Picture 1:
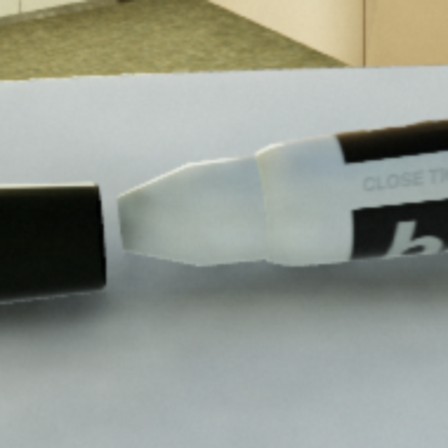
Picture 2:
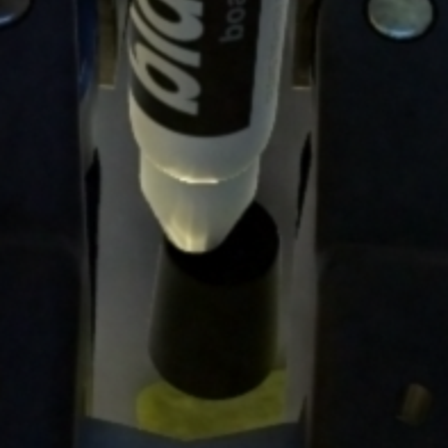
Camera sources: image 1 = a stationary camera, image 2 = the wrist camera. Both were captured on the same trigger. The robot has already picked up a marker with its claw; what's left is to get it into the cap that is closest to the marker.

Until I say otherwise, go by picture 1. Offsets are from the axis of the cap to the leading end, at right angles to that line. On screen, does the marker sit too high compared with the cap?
Yes
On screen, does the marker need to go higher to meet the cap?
No
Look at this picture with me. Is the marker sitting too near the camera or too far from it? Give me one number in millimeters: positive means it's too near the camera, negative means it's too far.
-3.0 mm
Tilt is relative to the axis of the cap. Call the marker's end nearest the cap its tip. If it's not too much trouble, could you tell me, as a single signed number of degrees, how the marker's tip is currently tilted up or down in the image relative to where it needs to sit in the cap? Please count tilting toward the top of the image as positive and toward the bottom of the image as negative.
-2°
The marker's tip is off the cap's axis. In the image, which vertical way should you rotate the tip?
Up
